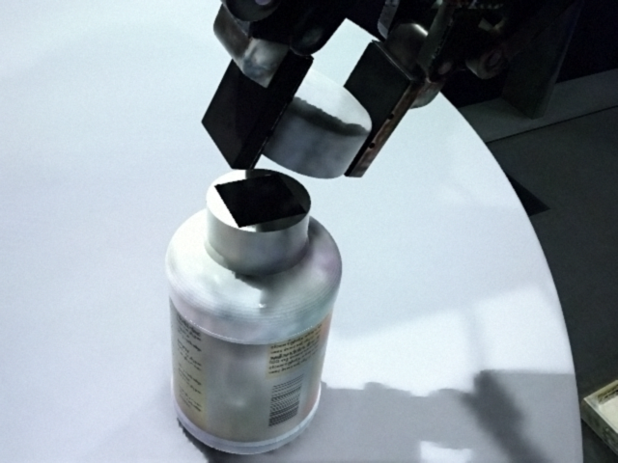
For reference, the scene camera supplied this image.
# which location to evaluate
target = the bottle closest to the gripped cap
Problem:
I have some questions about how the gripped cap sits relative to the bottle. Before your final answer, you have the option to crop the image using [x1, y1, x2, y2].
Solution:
[130, 40, 400, 310]
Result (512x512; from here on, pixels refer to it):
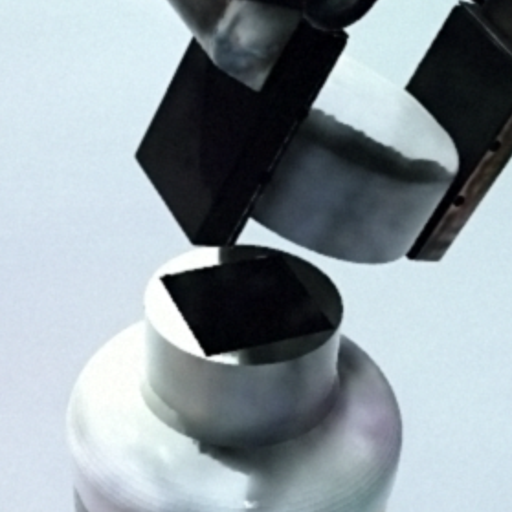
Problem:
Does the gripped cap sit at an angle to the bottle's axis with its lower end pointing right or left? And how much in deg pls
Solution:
left, 21 degrees
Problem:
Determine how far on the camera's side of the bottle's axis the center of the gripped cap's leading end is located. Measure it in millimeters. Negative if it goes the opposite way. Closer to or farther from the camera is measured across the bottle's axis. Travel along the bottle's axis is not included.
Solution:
-15.4
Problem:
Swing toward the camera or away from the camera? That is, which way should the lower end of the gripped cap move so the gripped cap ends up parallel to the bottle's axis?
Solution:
away
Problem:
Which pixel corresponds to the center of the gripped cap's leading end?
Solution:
(304, 184)
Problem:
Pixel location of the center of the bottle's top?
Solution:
(244, 301)
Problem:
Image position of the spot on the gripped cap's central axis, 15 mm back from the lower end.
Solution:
(348, 106)
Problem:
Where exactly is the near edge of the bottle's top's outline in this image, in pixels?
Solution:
(237, 365)
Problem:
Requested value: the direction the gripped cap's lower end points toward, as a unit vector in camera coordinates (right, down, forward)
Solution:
[-0.46, 0.72, 0.52]
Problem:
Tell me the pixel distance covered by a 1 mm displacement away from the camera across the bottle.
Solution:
3.9
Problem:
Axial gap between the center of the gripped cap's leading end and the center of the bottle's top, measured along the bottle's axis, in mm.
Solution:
12.6 mm
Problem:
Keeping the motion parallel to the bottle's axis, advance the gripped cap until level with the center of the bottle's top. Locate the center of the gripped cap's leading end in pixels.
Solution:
(298, 248)
